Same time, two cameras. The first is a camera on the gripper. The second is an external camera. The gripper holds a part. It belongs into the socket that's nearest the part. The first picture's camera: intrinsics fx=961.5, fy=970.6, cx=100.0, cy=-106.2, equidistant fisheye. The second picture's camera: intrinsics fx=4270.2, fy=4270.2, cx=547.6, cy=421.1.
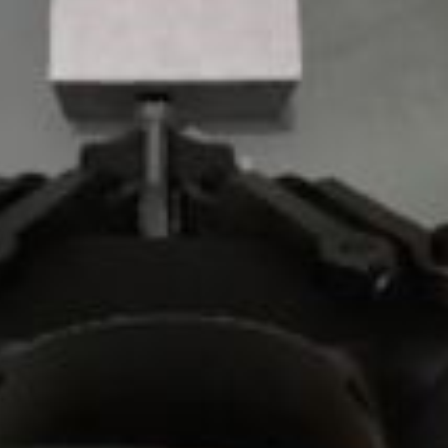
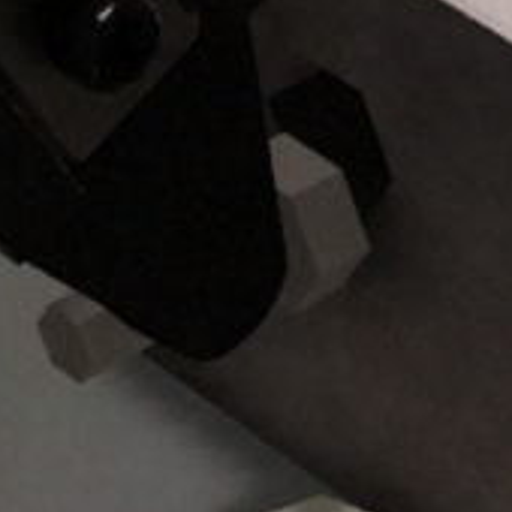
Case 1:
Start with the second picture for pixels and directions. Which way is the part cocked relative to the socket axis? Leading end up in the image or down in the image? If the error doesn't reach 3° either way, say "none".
none
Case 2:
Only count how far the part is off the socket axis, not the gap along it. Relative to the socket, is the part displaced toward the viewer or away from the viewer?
Away from the viewer
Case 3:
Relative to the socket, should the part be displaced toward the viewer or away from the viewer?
Toward the viewer
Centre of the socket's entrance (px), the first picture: (154, 97)
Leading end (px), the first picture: (154, 106)
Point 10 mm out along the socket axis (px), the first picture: (154, 137)
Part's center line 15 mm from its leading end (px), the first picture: (154, 166)
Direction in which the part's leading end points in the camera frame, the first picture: [0.02, -0.90, 0.44]
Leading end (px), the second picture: (313, 209)
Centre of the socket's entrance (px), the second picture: (329, 139)
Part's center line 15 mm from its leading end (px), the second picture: (118, 315)
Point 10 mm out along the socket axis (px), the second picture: (200, 208)
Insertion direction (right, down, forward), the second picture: [0.71, -0.43, 0.55]
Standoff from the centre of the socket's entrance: 1 mm
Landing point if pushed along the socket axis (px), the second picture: (328, 201)
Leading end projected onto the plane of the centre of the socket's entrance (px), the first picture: (154, 102)
